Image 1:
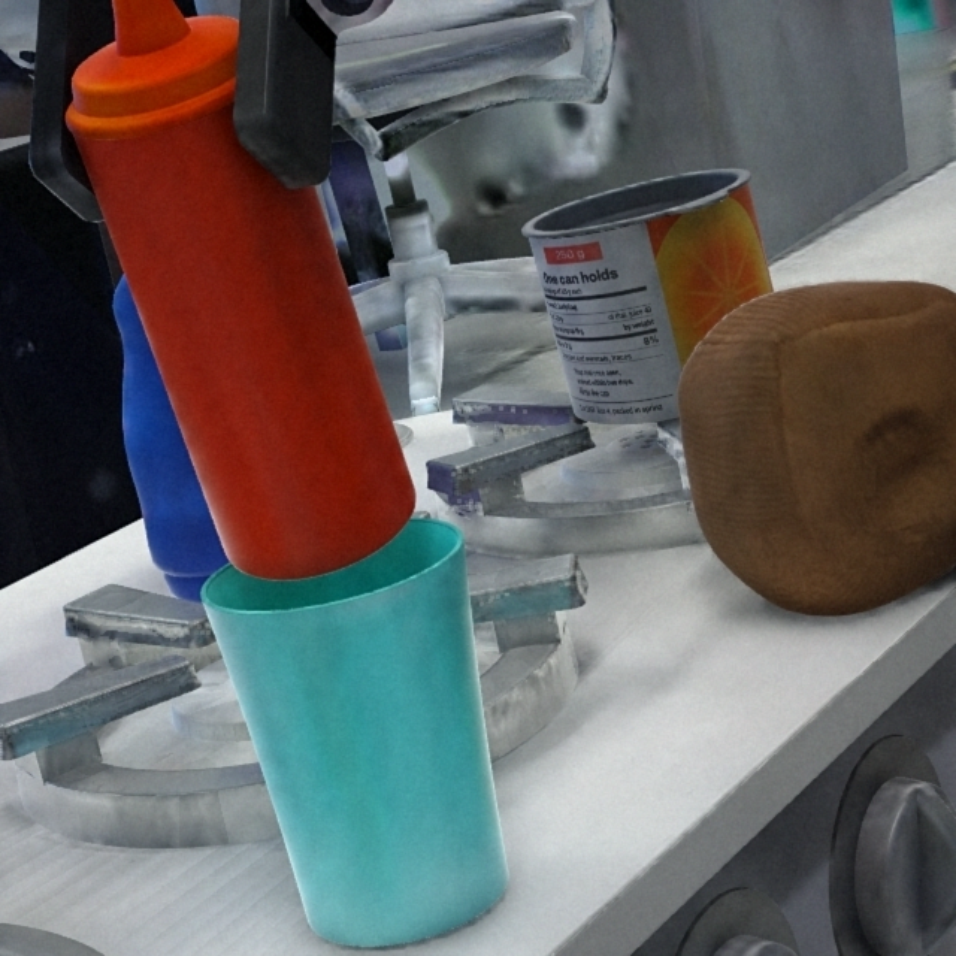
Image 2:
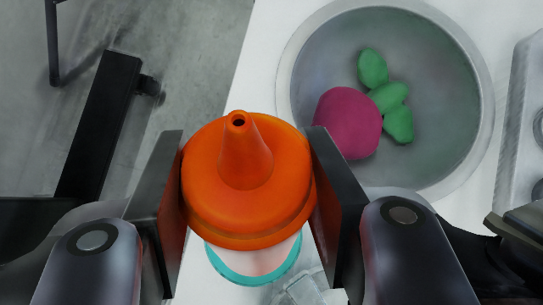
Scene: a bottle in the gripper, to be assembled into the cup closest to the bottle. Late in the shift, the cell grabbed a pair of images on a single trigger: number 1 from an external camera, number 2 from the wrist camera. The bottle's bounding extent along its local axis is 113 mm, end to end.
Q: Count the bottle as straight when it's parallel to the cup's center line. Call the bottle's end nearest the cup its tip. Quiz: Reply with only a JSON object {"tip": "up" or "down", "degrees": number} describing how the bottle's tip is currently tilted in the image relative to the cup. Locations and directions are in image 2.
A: {"tip": "down", "degrees": 15}
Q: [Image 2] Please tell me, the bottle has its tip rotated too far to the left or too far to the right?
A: Too far to the right.
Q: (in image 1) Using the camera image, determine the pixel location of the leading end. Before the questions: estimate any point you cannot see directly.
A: (322, 525)
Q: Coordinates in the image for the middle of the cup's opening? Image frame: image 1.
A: (331, 562)
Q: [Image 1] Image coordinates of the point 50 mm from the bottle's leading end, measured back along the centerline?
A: (236, 281)
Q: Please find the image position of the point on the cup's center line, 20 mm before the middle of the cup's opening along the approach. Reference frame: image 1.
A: (307, 457)
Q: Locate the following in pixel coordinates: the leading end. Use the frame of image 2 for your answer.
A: (254, 236)
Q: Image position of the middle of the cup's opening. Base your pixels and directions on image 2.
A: (253, 235)
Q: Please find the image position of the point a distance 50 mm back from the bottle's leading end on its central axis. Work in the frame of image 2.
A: (251, 210)
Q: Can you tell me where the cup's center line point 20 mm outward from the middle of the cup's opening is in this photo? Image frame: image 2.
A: (254, 239)
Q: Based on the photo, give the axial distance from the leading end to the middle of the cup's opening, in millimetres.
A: 7.2 mm
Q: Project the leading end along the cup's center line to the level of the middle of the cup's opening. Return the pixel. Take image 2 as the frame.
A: (253, 235)
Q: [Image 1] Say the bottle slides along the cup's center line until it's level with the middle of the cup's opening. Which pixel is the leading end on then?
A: (330, 563)
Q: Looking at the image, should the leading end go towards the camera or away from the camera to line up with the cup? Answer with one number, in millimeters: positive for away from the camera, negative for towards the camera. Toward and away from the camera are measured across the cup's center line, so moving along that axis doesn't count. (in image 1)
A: 0.1
